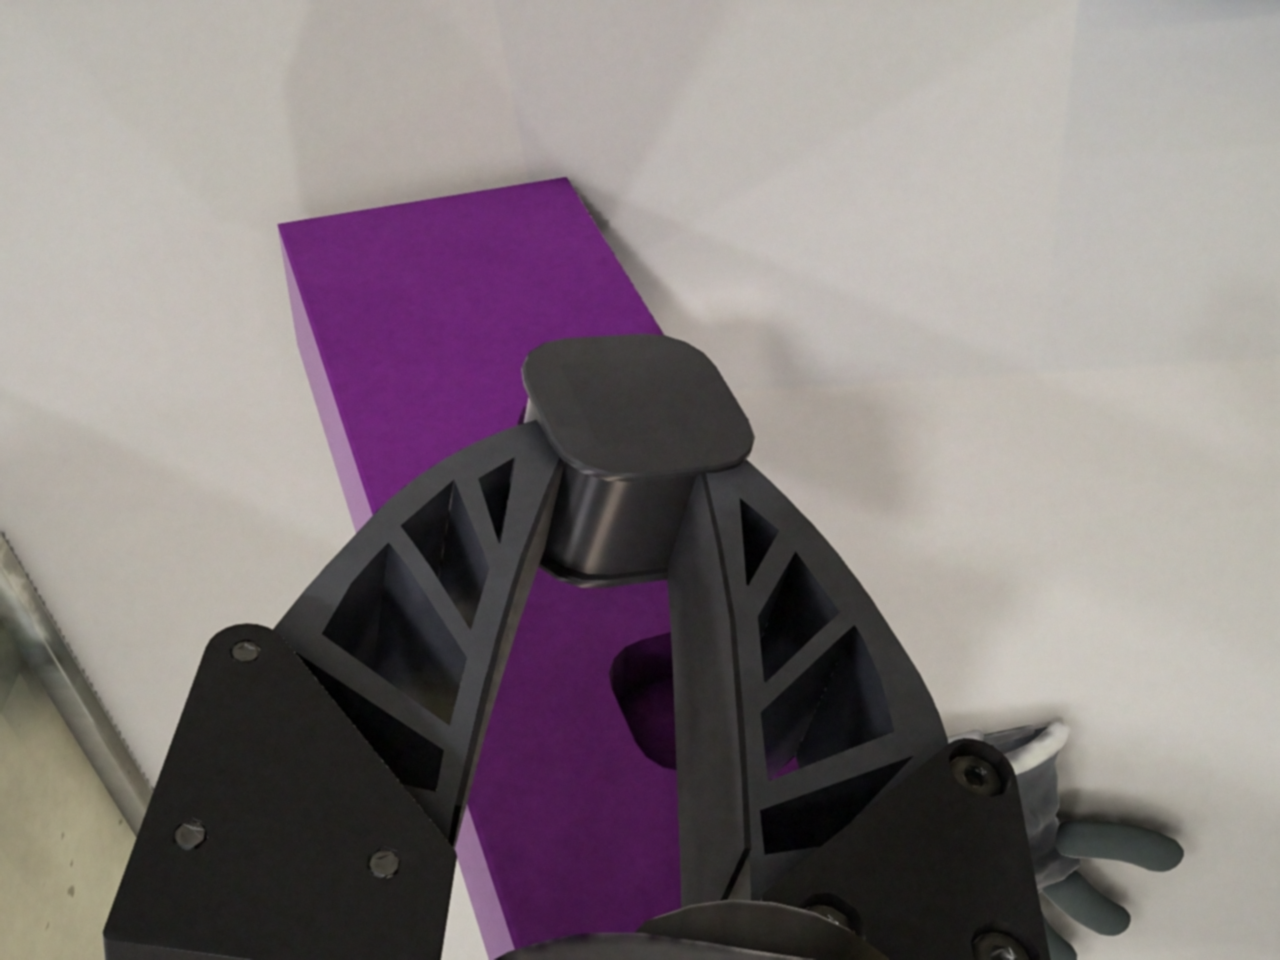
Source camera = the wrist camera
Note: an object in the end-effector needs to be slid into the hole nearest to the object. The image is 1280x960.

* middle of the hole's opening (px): (703, 692)
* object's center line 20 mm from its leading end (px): (637, 405)
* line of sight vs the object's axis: 47 degrees
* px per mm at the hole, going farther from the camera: 4.9
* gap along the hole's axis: 46 mm
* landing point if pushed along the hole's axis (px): (603, 725)

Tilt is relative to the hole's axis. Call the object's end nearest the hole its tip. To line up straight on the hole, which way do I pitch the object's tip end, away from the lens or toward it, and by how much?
Away from the lens, 2°

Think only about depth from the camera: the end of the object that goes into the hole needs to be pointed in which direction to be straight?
Away from the camera

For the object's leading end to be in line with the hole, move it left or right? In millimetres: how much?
right, 16 mm

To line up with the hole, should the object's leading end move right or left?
right

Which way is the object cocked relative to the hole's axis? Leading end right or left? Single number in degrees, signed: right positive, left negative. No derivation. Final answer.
-9

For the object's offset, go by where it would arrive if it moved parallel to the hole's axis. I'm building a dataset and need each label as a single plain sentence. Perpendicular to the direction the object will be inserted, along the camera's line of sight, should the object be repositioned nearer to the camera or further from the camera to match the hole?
It should be repositioned further from the camera.

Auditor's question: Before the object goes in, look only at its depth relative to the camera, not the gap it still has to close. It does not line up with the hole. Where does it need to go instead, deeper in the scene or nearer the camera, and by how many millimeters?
Deeper in the scene, 8 mm
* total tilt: 10 degrees
